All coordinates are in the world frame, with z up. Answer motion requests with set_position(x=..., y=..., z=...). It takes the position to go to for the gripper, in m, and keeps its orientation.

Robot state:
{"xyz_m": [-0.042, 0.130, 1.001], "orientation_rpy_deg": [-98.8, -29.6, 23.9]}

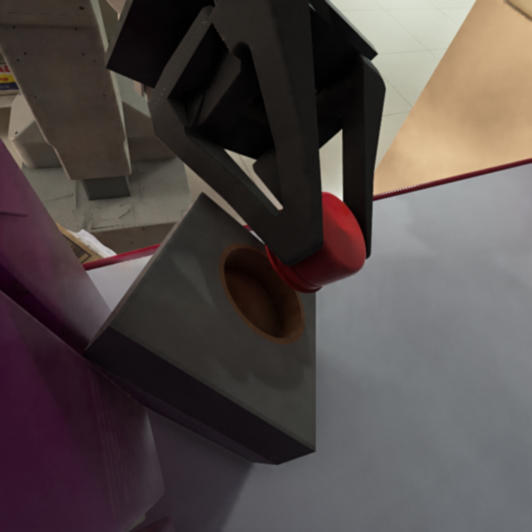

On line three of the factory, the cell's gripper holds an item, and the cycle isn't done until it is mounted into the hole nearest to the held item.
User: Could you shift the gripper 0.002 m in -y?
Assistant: set_position(x=-0.042, y=0.128, z=1.001)
